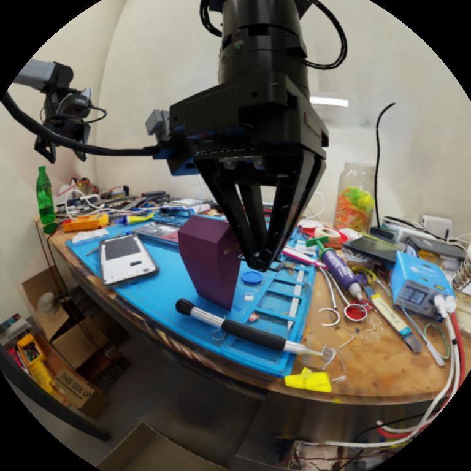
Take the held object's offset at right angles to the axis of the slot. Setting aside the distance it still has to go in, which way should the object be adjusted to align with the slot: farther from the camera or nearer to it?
Nearer
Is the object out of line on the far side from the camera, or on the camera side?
On the far side from the camera, 4.1 mm.
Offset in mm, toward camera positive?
-4.1 mm
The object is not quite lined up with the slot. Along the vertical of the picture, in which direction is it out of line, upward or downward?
Downward
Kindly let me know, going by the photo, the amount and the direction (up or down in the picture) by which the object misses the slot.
Down, 1.8 mm
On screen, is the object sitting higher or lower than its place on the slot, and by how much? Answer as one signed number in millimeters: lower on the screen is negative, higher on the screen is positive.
-1.8 mm
